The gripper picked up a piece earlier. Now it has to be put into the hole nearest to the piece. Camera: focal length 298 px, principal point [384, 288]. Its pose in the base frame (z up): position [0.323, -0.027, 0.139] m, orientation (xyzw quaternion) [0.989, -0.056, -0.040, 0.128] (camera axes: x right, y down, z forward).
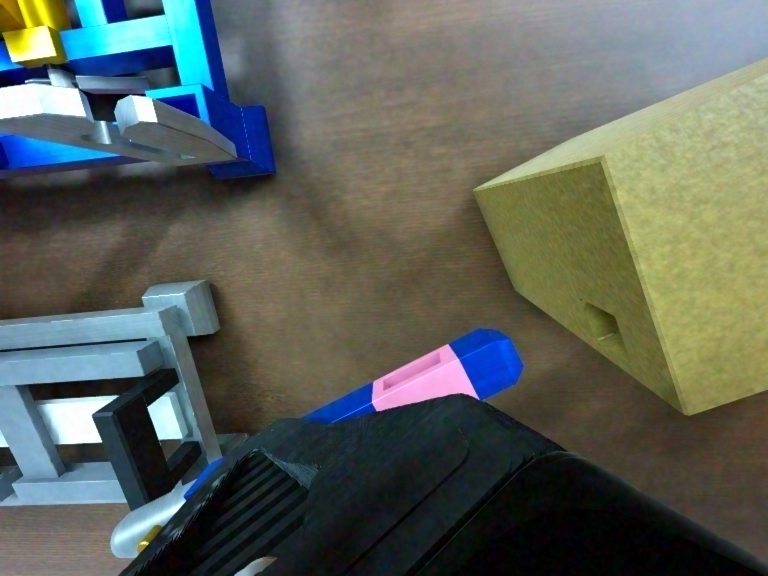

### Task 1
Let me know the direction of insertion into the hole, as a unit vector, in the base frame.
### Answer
[0.94, 0.35, 0.00]
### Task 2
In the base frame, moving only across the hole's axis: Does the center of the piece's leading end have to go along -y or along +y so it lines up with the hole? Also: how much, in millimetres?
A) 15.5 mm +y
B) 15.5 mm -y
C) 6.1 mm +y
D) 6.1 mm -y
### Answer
D
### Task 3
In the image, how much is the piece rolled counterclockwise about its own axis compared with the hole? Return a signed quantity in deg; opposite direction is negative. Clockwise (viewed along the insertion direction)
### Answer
6
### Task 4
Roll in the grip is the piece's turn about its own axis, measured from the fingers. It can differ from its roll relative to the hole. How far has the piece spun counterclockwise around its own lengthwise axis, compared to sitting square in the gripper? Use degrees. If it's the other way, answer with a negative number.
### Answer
7
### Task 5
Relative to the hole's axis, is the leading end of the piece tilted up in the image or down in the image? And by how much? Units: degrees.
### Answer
up, 4°
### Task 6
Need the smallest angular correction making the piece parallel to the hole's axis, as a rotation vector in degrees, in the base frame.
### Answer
[3, -7, 0]
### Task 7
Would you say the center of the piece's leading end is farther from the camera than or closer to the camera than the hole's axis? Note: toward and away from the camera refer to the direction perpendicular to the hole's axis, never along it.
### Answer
closer
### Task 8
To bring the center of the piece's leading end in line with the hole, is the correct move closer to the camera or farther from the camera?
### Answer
farther
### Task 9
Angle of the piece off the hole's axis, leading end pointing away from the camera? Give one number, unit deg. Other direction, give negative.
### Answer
6
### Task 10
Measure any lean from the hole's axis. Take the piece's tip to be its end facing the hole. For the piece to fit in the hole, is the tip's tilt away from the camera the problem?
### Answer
Yes
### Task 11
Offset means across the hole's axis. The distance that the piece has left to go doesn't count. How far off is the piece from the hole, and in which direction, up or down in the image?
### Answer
4.5 mm up
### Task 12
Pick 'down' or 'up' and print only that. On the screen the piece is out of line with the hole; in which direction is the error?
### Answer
up
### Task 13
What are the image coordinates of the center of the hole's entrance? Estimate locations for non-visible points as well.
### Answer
[604, 329]
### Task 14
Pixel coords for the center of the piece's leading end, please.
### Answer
[510, 347]
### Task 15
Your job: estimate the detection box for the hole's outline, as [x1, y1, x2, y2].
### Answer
[579, 298, 632, 365]
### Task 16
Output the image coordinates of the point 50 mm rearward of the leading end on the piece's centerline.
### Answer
[338, 432]
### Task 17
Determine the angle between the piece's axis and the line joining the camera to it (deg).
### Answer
78°
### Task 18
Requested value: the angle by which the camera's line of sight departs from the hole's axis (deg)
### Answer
70°
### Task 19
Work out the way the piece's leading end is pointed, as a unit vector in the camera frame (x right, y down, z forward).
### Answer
[0.89, -0.46, -0.05]
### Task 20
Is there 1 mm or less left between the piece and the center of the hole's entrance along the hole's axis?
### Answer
no
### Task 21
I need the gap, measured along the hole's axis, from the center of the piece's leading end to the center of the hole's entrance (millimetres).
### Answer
22.6 mm
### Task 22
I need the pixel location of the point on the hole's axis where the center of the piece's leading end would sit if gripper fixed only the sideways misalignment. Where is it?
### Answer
[517, 364]
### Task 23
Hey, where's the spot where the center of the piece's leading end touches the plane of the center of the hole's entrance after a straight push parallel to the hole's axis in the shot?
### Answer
[600, 310]
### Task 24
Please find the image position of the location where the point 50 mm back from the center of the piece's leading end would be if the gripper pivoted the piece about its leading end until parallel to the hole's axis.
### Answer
[341, 416]
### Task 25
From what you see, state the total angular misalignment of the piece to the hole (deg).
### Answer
7°
